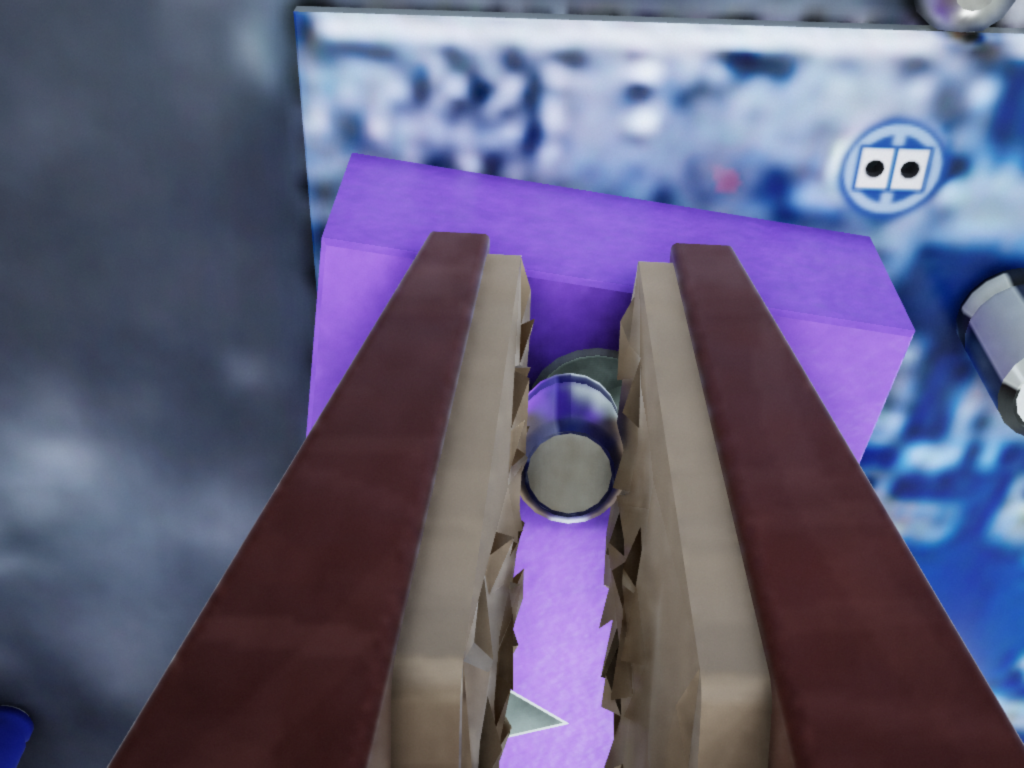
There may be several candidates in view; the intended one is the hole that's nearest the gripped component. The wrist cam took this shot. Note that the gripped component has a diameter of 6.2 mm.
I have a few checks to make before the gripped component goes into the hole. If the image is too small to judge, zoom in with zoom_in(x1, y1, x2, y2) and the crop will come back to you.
zoom_in(350, 280, 720, 650)
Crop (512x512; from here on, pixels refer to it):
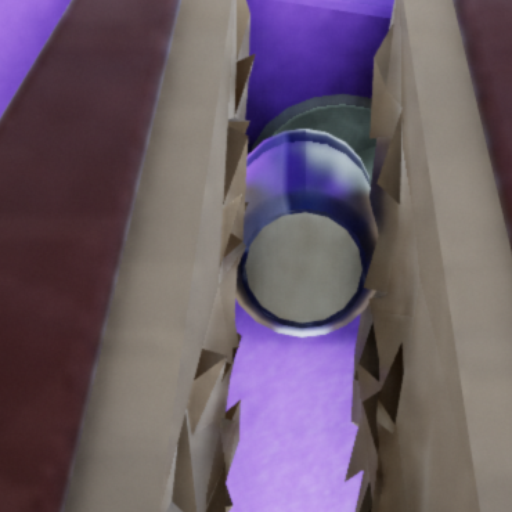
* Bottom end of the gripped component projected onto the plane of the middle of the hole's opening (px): (302,175)
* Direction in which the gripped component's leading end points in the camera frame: [0.05, -0.25, 0.97]
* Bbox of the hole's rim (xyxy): [260, 104, 418, 233]
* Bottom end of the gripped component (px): (303,191)
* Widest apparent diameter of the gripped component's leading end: 136 px
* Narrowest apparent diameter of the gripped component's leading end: 129 px
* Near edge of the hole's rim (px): (337,104)
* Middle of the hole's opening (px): (339,171)
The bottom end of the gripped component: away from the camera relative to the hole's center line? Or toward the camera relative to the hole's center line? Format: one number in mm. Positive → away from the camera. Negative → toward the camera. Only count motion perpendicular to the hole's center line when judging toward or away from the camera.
0
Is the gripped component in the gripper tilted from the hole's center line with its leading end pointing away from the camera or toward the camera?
Away
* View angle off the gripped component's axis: 16°
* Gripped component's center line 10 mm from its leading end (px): (303,260)
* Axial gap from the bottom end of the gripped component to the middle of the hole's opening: 1 mm
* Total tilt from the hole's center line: 20°
